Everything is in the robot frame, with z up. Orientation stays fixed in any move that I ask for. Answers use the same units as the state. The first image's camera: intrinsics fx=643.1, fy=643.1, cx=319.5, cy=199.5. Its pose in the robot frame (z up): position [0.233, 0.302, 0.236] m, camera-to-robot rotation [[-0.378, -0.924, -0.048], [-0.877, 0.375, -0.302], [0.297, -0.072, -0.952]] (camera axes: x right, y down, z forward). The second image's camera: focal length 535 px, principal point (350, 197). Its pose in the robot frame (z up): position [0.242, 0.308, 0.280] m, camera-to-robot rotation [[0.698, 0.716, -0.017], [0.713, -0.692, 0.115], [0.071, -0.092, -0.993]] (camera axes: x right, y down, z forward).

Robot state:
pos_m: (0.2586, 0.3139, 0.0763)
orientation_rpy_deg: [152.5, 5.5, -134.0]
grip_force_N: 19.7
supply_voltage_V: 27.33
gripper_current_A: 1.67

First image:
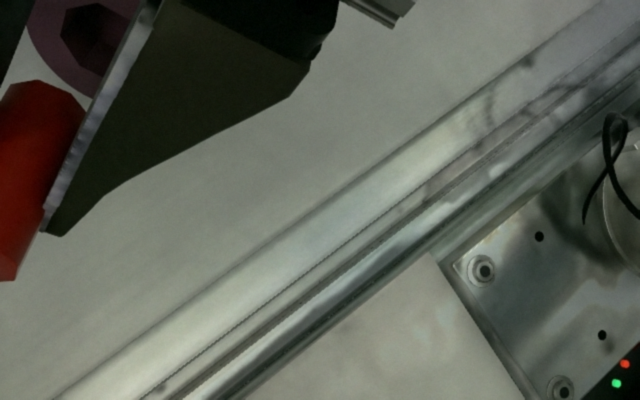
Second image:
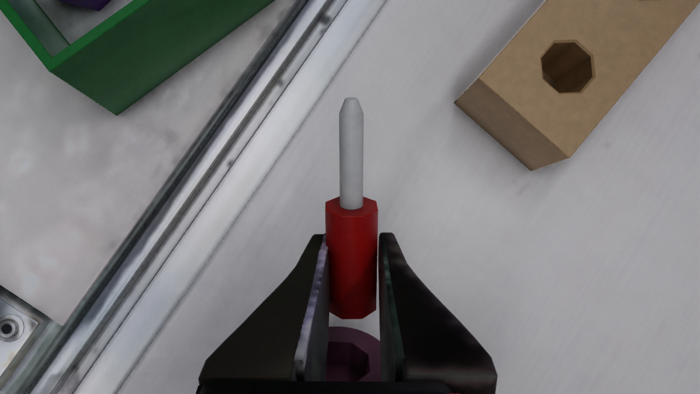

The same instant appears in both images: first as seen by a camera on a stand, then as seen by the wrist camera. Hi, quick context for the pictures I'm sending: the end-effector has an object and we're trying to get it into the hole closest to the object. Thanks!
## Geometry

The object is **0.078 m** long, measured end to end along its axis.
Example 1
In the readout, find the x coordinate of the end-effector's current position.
0.2586

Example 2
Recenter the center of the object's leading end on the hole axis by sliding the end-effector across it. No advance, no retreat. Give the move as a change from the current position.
(-0.0015, -0.0011, -0.0002)
